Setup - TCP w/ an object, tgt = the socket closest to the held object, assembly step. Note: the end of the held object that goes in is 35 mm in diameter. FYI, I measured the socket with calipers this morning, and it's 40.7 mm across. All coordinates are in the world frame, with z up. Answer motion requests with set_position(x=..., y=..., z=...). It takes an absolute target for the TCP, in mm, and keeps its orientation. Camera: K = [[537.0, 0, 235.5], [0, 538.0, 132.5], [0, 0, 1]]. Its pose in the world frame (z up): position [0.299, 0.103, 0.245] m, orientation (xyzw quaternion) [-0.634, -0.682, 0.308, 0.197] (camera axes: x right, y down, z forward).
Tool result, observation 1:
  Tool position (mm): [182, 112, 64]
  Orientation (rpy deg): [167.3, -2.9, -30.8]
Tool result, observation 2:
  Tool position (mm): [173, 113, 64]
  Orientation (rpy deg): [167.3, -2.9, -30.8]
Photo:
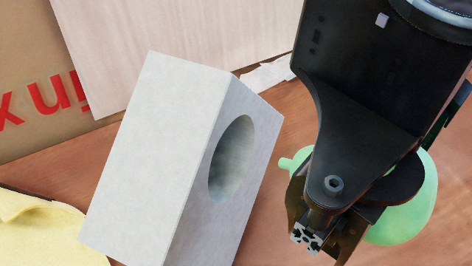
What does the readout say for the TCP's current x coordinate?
173
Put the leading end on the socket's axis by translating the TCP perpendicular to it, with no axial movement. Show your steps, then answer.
Now at [173, 113, 64]
Move by [1, 0, -9]
x: 173 + 1 = 174
y: 113 + 0 = 113
z: 64 - 9 = 55
=> set_position(x=174, y=113, z=55)
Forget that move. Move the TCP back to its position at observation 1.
set_position(x=182, y=112, z=64)
